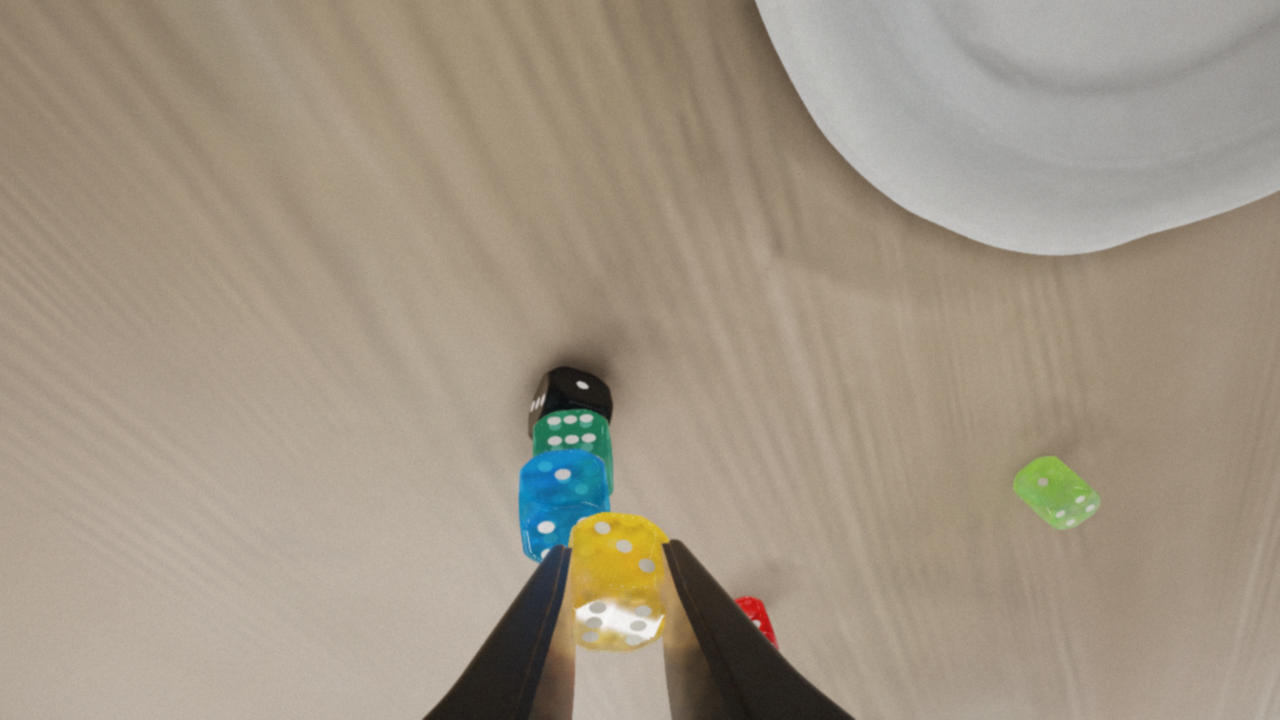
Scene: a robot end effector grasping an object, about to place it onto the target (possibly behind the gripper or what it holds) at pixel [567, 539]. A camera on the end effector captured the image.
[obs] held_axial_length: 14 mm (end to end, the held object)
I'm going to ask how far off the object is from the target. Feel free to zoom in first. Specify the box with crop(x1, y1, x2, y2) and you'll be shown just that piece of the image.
crop(440, 410, 750, 720)
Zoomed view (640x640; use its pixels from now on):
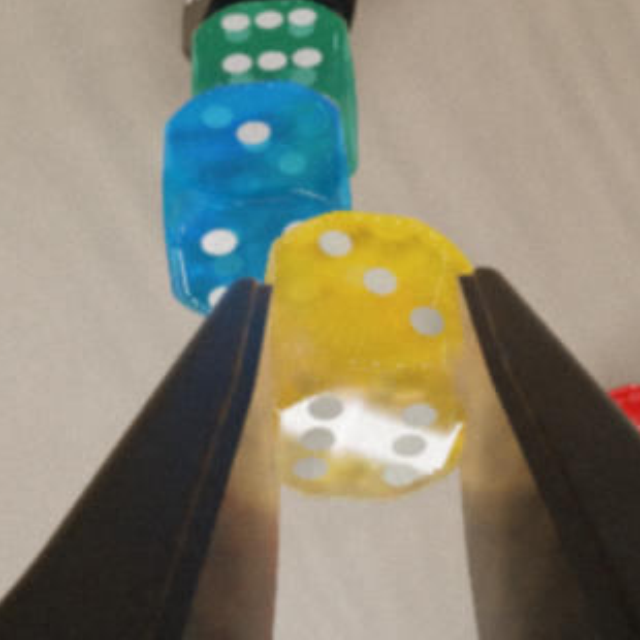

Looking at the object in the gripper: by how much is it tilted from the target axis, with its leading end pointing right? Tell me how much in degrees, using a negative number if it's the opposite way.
+5

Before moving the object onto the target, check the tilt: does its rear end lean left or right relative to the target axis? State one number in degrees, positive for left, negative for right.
+5

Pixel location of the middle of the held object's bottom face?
(358, 274)

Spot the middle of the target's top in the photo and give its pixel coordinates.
(262, 266)

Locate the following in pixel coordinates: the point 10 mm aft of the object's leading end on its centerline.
(362, 389)

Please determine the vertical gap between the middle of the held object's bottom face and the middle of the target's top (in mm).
2.2 mm

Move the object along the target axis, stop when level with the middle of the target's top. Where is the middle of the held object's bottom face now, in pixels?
(355, 252)
